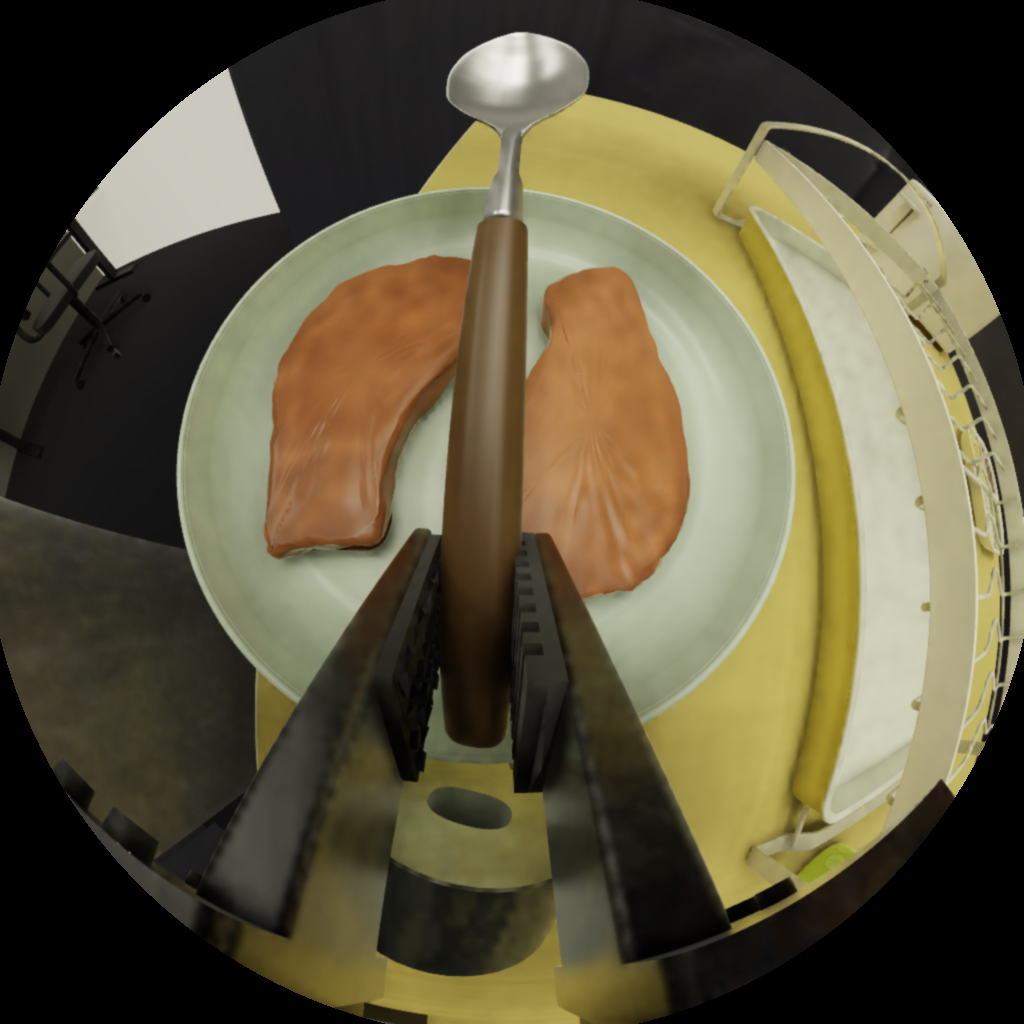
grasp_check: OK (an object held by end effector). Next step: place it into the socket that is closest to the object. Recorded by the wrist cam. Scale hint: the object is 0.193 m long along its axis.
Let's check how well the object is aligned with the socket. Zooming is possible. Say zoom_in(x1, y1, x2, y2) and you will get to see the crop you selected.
zoom_in(170, 420, 640, 890)
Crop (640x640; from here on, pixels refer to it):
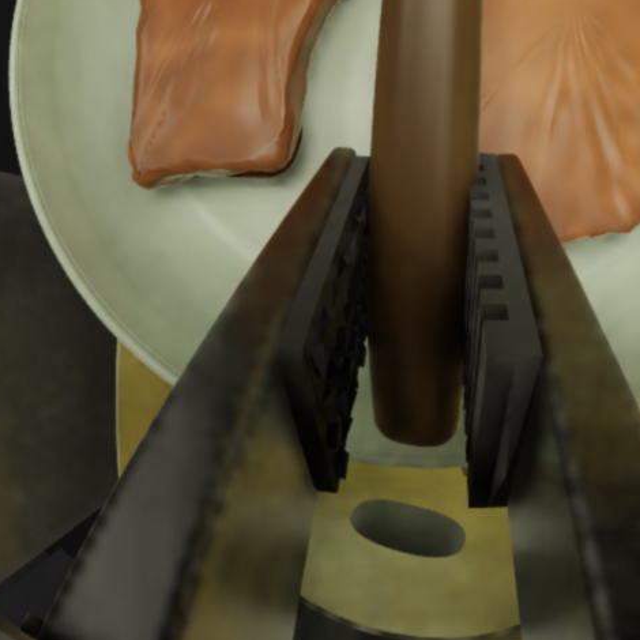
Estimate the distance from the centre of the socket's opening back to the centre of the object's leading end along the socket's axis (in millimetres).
16.6
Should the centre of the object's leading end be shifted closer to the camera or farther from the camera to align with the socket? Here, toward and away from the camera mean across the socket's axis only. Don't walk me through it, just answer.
Closer
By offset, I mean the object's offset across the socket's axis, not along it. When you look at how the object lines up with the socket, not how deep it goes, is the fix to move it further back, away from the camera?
No
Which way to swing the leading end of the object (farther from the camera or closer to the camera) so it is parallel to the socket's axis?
Closer
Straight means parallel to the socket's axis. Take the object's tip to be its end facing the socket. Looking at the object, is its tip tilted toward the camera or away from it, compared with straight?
away
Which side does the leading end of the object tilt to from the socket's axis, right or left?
Right
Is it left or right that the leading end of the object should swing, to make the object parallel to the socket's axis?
Left
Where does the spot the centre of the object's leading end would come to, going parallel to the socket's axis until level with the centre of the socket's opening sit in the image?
(396, 516)
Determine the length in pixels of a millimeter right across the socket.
6.4
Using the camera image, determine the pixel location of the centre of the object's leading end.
(416, 433)
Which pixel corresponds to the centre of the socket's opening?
(408, 527)
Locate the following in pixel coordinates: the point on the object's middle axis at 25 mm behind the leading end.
(419, 295)
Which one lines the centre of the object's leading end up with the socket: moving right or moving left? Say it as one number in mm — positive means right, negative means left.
+2.3
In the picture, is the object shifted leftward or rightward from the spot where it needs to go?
It's shifted leftward.
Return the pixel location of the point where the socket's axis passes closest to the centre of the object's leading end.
(430, 442)
